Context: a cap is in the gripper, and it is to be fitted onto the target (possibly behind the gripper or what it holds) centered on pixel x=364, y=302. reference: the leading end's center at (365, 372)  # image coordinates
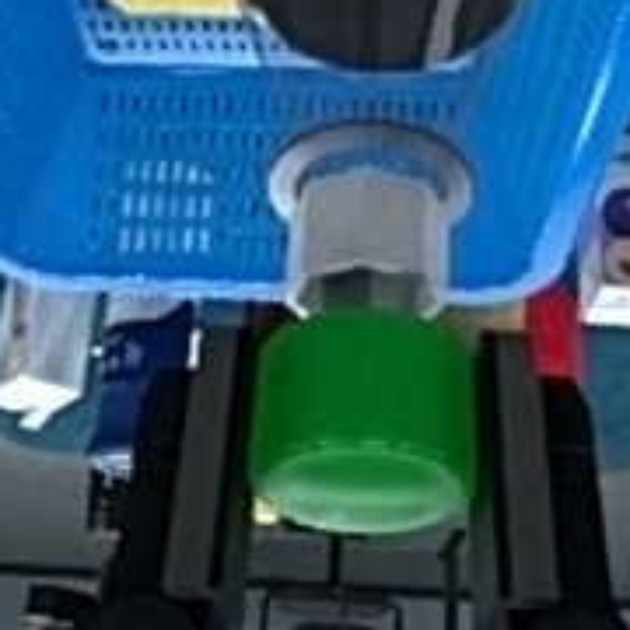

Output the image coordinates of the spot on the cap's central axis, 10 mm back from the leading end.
(363, 433)
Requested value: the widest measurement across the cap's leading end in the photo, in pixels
216 px
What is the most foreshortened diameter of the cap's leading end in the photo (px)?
115 px
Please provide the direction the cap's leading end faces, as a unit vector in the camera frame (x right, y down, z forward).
[0.05, -0.88, 0.47]
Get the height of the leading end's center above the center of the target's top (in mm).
15 mm
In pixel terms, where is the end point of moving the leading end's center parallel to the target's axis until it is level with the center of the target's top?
(369, 278)
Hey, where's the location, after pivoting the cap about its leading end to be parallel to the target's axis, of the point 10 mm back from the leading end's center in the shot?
(362, 438)
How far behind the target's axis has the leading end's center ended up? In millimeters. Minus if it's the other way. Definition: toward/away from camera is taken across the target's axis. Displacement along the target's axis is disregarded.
-8
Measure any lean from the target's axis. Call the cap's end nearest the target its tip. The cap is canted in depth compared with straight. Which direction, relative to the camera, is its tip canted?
Away from the camera
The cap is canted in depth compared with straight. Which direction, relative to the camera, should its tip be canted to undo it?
Toward the camera
